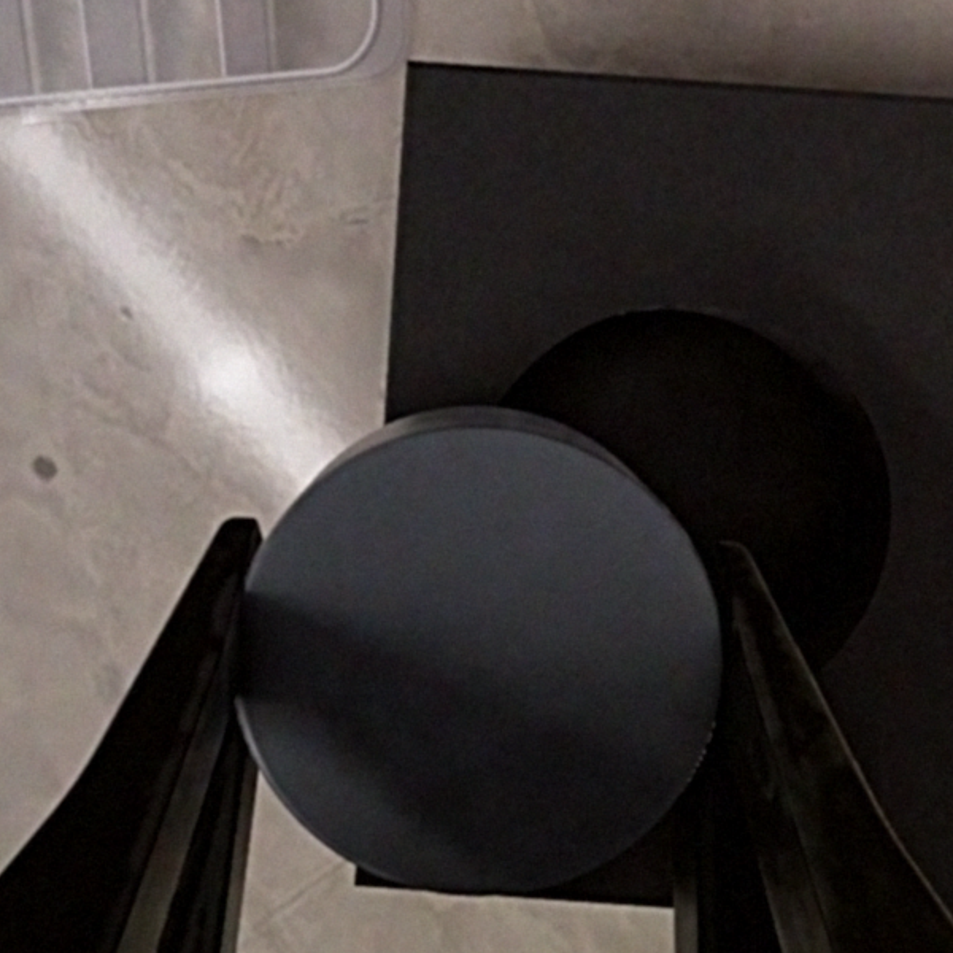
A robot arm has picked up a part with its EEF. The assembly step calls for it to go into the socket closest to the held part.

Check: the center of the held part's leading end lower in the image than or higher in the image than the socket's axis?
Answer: lower
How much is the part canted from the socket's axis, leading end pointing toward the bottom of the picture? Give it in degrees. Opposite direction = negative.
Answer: -3.4
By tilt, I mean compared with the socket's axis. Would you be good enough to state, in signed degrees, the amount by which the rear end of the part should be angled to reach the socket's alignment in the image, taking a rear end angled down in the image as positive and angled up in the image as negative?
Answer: -3.4°
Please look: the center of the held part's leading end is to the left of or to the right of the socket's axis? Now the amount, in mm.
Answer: 26 mm left
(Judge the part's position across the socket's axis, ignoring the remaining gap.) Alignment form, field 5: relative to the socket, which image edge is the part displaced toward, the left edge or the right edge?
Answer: Left edge
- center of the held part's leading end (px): (474, 617)
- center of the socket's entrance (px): (677, 519)
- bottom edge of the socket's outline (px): (672, 726)
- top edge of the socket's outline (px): (682, 304)
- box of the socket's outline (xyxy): [464, 304, 890, 726]
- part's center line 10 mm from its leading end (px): (475, 645)
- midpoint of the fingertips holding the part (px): (479, 559)
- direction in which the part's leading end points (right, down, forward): [0.02, -0.16, 0.99]
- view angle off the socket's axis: 15.0 deg
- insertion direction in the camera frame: [0.01, -0.10, 1.00]
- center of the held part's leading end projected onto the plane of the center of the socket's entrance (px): (472, 590)
